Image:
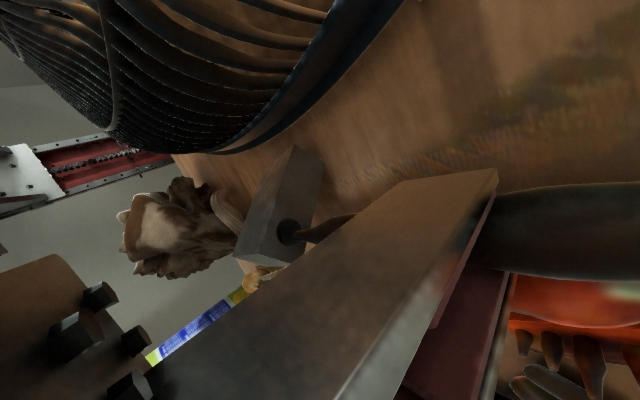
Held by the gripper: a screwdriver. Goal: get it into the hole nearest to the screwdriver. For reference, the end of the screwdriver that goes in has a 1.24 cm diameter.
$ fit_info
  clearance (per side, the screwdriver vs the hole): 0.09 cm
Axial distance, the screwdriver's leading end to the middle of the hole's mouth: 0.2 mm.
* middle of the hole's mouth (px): (289, 232)
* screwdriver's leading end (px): (295, 235)
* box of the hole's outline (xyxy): [276, 217, 301, 246]
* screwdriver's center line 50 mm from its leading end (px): (387, 234)
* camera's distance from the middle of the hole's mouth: 10.9 cm
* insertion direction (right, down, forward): [-0.59, 0.24, 0.77]
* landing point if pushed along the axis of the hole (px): (295, 235)
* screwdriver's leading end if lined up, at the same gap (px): (289, 231)

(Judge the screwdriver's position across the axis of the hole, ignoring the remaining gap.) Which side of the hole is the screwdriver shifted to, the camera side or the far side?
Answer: The far side, 2.9 mm.

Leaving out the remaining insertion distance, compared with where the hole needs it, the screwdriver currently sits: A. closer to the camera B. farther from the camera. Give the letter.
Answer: B

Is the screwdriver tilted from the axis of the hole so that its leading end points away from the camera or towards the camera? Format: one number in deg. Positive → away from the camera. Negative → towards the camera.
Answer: -7

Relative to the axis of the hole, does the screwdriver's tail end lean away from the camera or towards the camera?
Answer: away

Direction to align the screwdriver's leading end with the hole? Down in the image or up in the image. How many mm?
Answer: up, 2.6 mm

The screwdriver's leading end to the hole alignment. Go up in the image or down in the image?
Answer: up
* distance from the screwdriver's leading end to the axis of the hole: 3.9 mm
